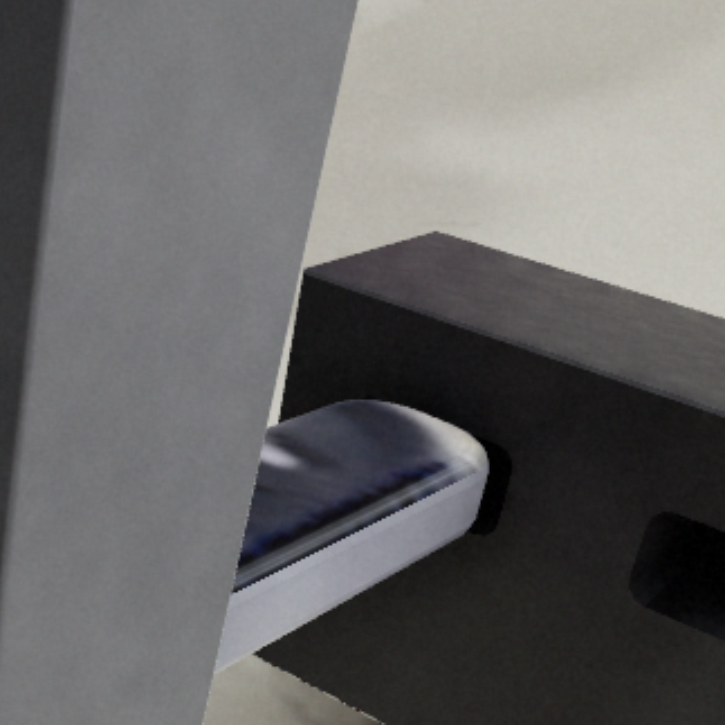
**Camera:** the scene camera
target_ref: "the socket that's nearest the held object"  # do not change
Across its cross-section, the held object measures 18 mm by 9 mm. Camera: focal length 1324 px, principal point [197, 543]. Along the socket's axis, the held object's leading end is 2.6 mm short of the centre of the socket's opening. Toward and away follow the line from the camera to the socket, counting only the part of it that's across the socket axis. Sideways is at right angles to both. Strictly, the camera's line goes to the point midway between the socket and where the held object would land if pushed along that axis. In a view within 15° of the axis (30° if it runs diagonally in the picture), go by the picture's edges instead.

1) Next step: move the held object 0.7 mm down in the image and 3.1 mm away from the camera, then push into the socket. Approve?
Not yet. Swing the held object's rear end 2.0 degrees down in the image, pivoting on its leading end. Then make that move, and slide it straight in.

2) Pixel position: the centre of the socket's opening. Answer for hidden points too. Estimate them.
[423, 464]

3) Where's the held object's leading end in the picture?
[430, 453]

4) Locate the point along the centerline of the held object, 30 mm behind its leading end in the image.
[255, 532]

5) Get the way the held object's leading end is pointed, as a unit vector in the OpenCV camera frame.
[0.63, -0.28, 0.73]

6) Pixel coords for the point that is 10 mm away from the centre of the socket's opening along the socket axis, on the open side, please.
[374, 491]

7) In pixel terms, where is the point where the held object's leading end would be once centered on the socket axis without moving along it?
[411, 471]

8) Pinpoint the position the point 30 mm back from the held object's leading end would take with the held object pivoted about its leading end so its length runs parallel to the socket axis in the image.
[260, 543]
